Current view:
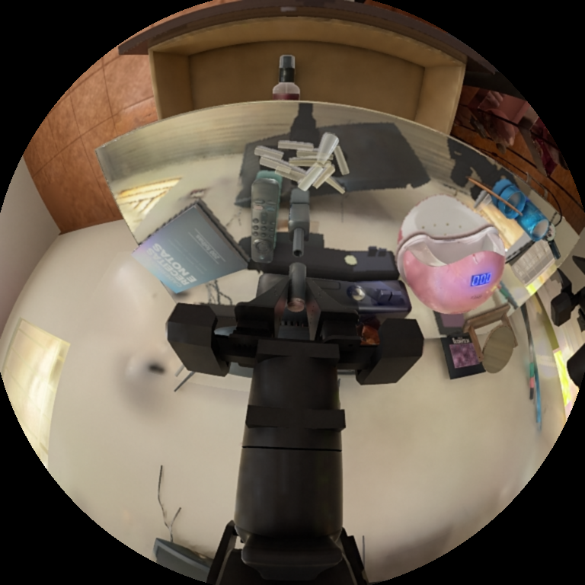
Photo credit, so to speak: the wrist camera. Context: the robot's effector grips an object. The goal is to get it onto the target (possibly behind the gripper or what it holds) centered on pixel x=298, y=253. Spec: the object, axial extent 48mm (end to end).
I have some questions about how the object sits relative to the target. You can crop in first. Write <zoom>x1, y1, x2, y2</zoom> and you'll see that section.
<zoom>240, 230, 340, 330</zoom>
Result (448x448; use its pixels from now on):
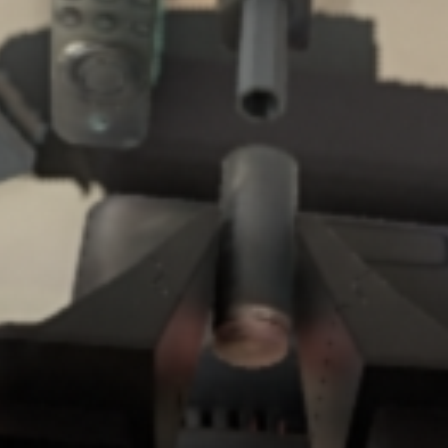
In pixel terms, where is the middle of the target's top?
(260, 104)
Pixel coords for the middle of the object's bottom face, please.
(260, 167)
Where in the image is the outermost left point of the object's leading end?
(223, 165)
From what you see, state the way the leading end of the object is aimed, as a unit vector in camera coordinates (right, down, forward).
[0.06, -0.87, 0.49]
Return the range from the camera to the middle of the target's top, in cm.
23.5 cm
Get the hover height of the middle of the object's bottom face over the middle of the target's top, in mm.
23.1 mm
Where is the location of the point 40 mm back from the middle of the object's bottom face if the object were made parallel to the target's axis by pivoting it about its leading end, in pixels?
(253, 310)
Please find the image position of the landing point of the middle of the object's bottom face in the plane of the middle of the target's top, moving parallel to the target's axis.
(263, 99)
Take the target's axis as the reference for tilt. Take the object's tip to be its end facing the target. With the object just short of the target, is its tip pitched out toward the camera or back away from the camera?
Out toward the camera
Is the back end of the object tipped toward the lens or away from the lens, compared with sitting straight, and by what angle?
Away from the lens, 7°
